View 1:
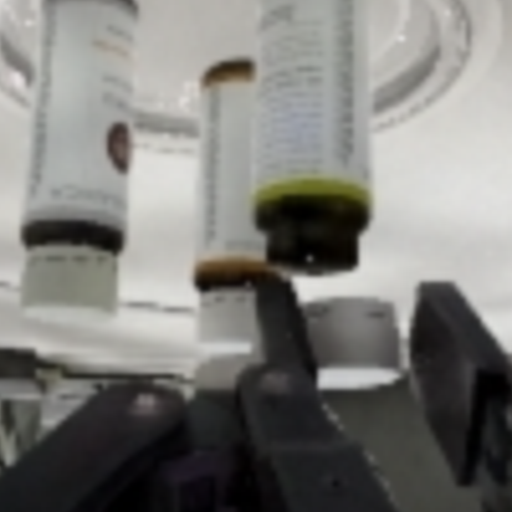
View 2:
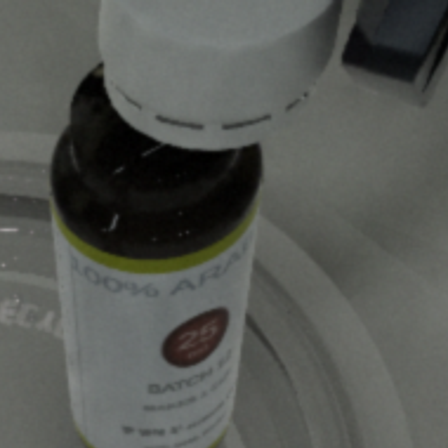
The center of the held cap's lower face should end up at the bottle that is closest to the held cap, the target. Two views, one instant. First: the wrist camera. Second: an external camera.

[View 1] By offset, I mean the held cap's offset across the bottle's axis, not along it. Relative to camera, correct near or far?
Near
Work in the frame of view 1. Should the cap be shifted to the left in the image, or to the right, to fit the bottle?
It should be shifted to the left.
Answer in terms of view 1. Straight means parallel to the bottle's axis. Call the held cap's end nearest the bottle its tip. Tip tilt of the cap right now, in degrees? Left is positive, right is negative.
+2°
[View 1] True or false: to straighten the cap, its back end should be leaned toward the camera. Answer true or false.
false
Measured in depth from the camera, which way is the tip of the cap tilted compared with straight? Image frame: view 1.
Away from the camera
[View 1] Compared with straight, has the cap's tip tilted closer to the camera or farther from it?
Farther from the camera.
